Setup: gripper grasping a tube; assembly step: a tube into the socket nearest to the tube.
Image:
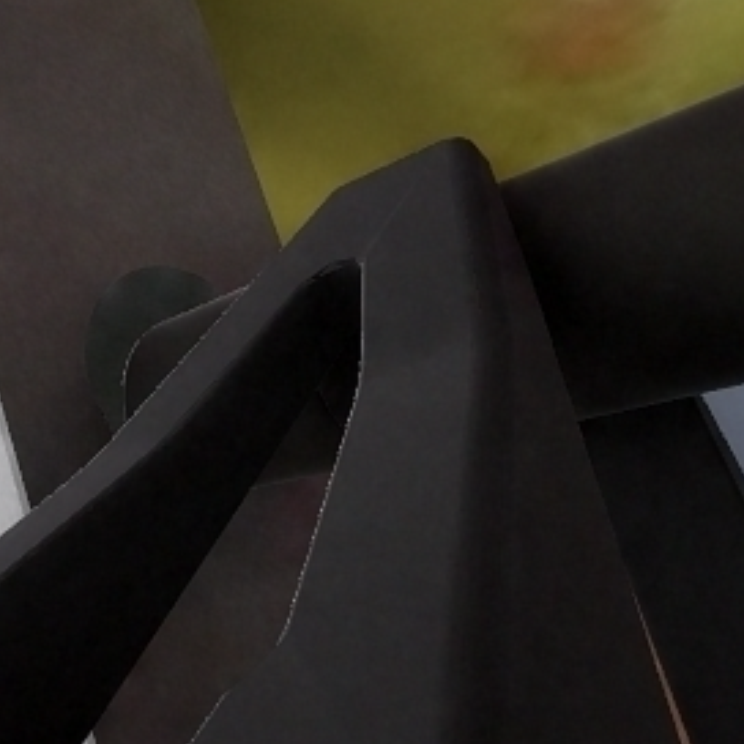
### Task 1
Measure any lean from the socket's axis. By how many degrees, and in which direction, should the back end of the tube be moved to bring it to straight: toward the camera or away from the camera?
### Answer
5°, toward the camera

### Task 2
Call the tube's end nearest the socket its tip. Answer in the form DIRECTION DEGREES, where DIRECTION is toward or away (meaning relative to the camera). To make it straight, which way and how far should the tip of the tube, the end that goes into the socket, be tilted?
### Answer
away 5

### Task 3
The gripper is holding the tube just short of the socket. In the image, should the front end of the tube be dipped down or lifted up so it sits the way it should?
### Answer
down

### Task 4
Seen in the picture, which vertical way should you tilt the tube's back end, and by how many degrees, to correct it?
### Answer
Up, 8°

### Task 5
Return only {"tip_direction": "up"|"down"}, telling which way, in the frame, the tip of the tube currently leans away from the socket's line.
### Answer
{"tip_direction": "up"}

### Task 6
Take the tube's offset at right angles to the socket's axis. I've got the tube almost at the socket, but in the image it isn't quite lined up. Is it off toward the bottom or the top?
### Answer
bottom

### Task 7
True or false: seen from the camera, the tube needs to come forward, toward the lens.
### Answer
False

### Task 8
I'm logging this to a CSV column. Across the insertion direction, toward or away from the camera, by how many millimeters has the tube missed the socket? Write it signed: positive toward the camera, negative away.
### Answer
4

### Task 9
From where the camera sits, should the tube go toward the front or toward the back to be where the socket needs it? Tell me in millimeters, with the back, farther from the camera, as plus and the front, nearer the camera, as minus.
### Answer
+4 mm
